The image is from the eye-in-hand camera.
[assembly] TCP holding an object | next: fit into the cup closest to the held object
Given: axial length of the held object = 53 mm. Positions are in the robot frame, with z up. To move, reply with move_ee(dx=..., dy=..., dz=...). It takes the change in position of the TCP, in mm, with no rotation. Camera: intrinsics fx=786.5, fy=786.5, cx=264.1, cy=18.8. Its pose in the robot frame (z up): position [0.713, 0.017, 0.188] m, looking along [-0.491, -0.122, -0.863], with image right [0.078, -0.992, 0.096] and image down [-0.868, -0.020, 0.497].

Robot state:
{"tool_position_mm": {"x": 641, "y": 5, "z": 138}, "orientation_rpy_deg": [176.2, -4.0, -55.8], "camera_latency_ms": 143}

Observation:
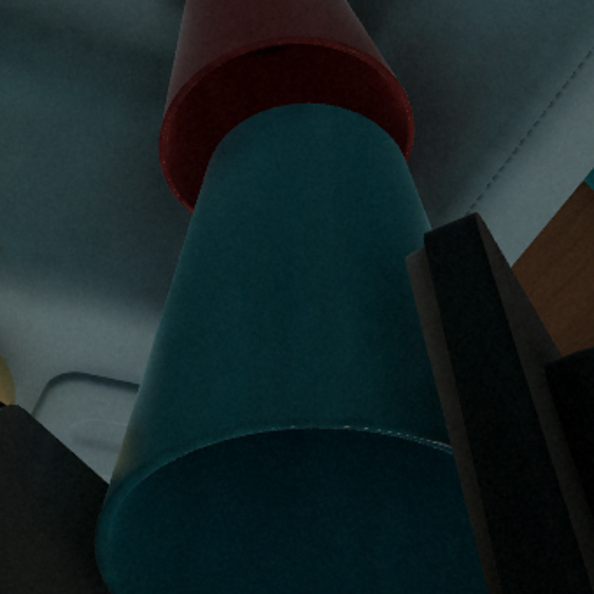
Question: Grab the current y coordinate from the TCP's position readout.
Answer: 5
